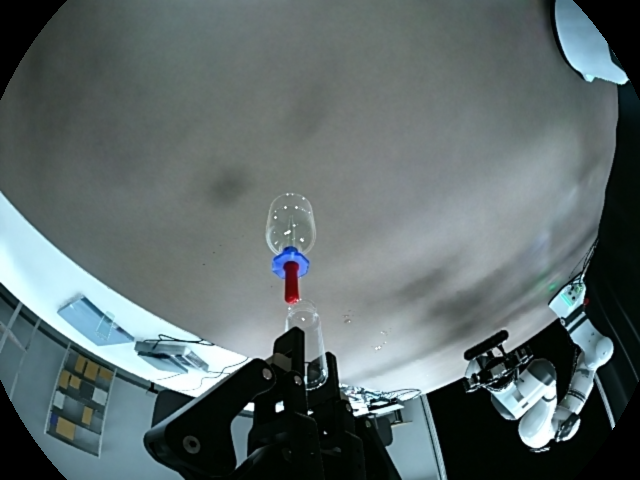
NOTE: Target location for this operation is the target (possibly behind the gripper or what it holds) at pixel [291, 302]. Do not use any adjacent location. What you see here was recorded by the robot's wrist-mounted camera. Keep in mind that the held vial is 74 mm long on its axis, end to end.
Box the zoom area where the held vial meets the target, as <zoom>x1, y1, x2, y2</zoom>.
<zoom>250, 260, 350, 360</zoom>
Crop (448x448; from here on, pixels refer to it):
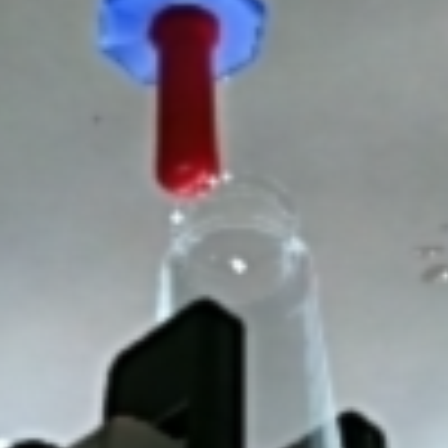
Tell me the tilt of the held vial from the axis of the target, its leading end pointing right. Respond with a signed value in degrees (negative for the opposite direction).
1.2
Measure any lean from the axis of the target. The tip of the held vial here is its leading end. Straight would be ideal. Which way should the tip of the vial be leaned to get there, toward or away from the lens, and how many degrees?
Toward the lens, 21.6°
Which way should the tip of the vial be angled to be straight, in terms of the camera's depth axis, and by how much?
Toward the camera, 21.6°
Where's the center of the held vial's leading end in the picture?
(235, 219)
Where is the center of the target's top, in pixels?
(187, 190)
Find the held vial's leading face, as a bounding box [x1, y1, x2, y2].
[172, 167, 297, 268]
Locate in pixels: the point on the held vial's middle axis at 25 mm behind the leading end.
(238, 303)
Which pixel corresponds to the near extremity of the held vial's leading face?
(234, 167)
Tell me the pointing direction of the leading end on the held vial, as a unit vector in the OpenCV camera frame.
[-0.08, -0.31, 0.95]
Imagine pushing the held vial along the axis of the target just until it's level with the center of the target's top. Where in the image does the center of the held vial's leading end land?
(233, 188)
